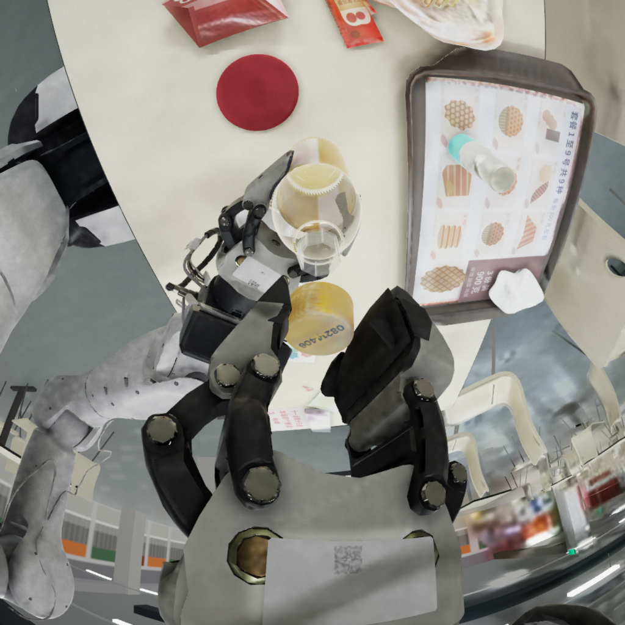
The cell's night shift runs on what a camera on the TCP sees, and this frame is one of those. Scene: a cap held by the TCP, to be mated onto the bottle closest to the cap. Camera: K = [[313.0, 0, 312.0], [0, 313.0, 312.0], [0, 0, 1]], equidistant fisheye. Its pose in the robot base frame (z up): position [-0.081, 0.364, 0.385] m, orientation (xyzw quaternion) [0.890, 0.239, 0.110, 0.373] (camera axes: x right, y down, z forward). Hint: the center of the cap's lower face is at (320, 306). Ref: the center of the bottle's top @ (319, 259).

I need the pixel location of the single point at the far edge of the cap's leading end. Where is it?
(321, 327)
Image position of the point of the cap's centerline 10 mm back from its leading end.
(319, 323)
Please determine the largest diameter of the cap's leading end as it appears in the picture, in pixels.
66
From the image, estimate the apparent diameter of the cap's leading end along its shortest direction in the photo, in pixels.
47
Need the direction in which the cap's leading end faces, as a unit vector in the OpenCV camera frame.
[0.05, -0.72, 0.69]
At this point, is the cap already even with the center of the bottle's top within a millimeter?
No
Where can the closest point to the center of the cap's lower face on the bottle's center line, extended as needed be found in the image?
(322, 310)
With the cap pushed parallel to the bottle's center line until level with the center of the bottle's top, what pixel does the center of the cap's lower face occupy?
(317, 255)
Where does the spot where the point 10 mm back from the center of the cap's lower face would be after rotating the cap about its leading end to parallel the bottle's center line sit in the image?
(320, 323)
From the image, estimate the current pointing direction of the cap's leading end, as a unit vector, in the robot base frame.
[0.05, 0.05, -1.00]
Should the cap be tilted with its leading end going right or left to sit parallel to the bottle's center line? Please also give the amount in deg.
4 degrees left
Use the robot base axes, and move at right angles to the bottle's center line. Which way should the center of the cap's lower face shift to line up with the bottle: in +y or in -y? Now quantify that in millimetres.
2 mm -y
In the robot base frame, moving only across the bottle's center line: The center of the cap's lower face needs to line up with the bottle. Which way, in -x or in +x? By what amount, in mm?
2 mm +x
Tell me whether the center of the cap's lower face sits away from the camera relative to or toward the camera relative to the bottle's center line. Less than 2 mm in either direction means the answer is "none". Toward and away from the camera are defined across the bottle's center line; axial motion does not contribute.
Toward
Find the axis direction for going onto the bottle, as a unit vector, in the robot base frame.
[0.00, 0.00, -1.00]
